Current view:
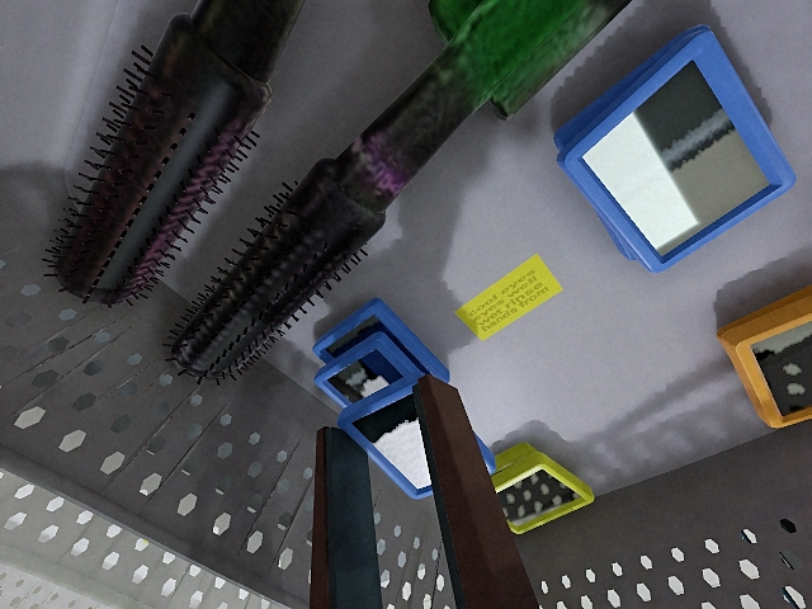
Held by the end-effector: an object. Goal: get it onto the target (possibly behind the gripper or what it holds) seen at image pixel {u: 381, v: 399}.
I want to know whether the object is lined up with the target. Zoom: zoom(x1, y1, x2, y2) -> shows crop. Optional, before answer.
zoom(300, 279, 630, 609)
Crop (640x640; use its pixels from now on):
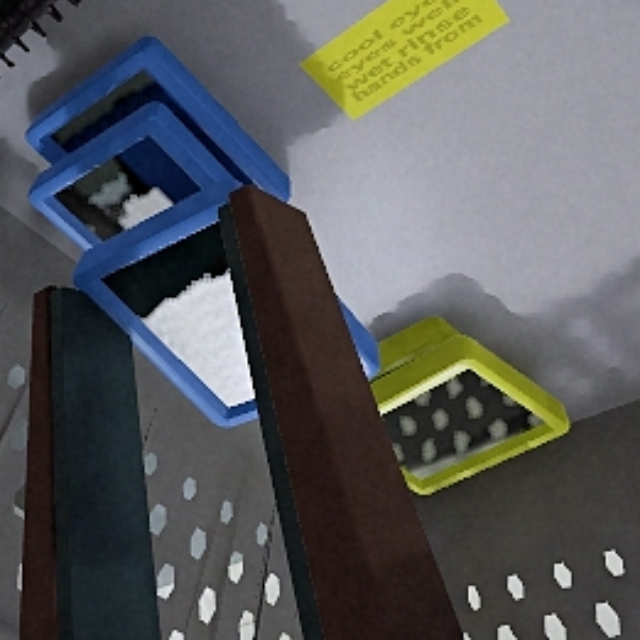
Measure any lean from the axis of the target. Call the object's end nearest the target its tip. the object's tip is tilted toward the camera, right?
no
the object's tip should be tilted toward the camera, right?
yes
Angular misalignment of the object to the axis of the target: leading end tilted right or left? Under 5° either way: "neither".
neither
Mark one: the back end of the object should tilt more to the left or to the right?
right
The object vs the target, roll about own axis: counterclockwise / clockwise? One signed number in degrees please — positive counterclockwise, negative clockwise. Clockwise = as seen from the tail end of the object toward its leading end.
0
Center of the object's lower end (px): (228, 299)
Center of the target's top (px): (158, 232)
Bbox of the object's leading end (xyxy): [75, 170, 382, 402]
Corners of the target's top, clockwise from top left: (19, 196), (152, 114), (296, 269), (163, 328)
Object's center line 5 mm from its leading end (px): (225, 319)
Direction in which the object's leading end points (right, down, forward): [0.14, -0.45, 0.88]
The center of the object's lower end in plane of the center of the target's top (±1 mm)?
No
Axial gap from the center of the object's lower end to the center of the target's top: 17 mm
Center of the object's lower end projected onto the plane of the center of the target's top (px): (233, 240)
